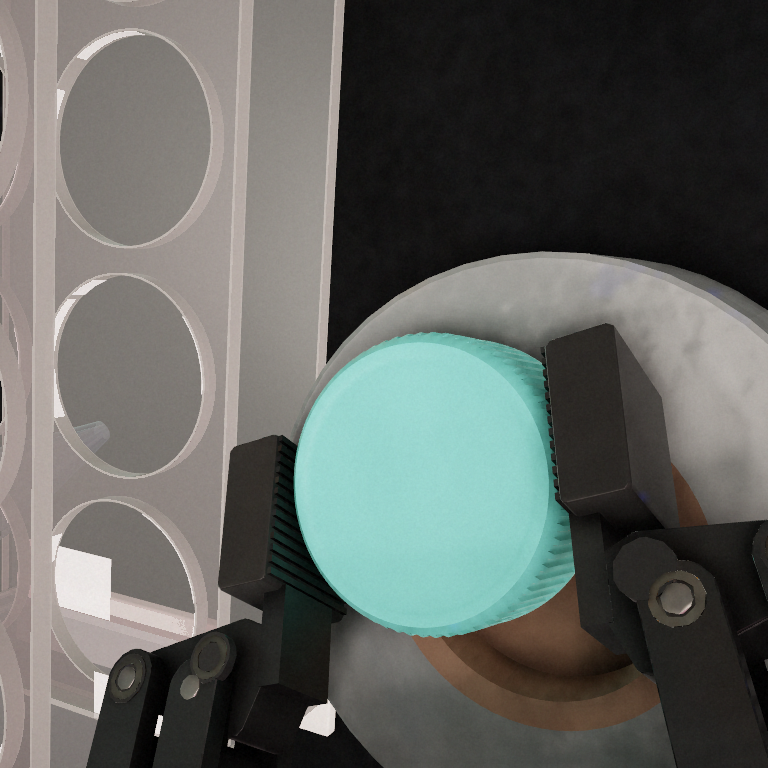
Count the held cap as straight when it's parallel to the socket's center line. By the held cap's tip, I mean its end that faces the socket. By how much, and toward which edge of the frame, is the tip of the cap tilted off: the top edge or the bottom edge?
10° toward the bottom edge
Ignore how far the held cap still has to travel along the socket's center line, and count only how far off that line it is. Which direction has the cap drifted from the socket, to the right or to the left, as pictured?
It has drifted to the left.
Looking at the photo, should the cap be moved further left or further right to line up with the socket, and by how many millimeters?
Further right, 7.8 mm
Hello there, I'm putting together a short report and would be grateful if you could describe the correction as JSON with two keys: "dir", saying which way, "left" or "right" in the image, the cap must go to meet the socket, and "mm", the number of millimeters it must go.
{"dir": "right", "mm": 7.8}
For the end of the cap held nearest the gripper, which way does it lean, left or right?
left
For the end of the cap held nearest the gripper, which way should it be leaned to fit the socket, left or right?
right
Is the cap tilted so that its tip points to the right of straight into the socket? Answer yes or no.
yes
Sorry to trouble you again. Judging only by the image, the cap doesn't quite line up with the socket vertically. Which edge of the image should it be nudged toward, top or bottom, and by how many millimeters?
Bottom, 11.2 mm
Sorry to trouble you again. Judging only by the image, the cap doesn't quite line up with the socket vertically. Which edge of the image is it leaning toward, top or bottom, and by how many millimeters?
Top, 11.2 mm
